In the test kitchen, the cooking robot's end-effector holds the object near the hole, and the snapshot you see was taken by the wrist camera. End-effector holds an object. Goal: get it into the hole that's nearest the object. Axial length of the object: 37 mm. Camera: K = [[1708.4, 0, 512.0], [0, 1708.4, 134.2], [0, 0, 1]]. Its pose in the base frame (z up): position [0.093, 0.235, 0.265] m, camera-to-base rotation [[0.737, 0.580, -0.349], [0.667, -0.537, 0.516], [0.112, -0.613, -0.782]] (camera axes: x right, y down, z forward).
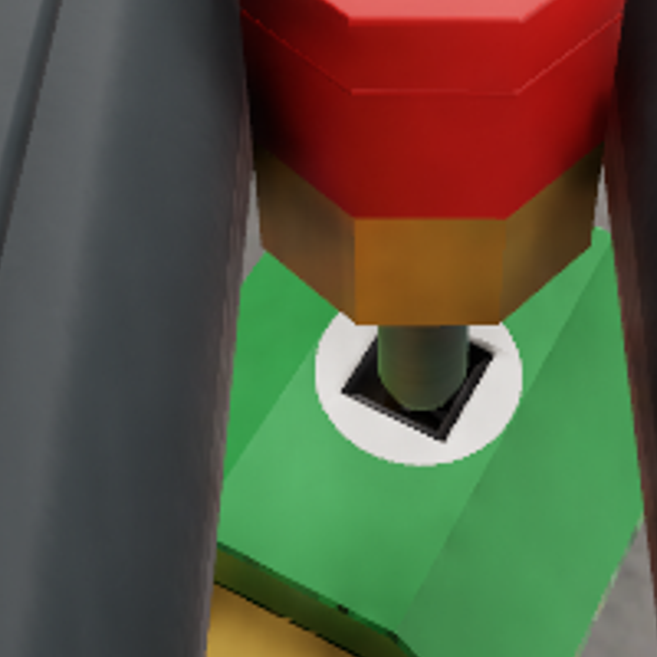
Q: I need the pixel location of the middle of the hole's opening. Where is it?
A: [419, 370]

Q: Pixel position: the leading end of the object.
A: [422, 386]

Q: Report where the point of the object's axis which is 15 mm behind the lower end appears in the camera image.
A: [425, 221]

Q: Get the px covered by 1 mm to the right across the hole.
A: 15.9

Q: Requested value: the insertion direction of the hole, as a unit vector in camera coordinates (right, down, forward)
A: [-0.11, 0.61, 0.78]

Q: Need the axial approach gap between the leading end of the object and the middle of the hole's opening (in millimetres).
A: 8

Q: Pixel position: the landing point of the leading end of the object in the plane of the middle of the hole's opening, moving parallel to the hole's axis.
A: [413, 449]

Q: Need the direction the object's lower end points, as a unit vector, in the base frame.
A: [0.09, -0.01, -1.00]

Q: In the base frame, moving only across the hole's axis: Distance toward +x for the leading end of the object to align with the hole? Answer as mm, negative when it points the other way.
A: -4

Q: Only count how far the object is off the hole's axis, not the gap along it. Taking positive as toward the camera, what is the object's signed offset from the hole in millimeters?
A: +5 mm

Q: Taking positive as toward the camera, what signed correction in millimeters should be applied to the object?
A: -5 mm

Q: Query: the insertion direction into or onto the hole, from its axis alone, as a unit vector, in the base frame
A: [0.00, 0.00, -1.00]

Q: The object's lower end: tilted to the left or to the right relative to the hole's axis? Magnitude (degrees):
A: 4° right

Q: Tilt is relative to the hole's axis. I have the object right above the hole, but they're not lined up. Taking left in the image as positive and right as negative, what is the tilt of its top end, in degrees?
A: 4°

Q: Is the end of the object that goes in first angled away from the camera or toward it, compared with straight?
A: toward

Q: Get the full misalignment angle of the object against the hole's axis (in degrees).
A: 5
